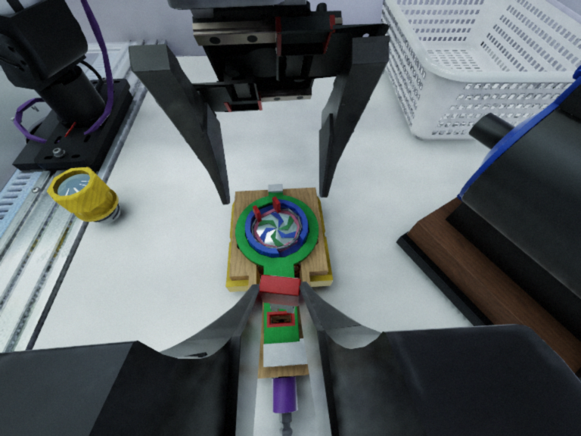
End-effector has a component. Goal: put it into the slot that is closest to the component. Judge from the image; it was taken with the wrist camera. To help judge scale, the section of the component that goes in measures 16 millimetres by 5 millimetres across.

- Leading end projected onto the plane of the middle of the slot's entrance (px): (284, 318)
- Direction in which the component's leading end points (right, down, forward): [0.01, 0.57, 0.82]
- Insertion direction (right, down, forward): [0.00, 0.53, 0.85]
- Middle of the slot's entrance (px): (280, 318)
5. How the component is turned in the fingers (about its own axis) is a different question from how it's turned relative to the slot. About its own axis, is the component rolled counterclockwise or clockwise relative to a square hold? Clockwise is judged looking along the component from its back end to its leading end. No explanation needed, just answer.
Clockwise
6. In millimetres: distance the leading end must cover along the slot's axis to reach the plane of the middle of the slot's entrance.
Hard to tell from nearly end-on: roughly 29 to 52 mm. A look from the side would settle it.
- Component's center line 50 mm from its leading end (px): (280, 286)
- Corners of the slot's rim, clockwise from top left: (270, 315), (291, 313), (291, 322), (270, 323)
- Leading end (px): (283, 310)
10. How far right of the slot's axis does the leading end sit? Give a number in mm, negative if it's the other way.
2.8
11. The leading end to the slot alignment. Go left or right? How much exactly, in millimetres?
Left, 2.8 mm
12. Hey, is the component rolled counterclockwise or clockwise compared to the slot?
Clockwise
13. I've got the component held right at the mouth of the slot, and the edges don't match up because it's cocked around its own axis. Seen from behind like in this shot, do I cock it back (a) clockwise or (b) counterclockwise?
b
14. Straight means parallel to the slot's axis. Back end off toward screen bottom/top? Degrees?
Toward screen top, 3°
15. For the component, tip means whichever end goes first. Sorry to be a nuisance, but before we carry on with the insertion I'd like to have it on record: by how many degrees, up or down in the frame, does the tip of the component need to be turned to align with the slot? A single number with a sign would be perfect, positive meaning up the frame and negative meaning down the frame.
+3°
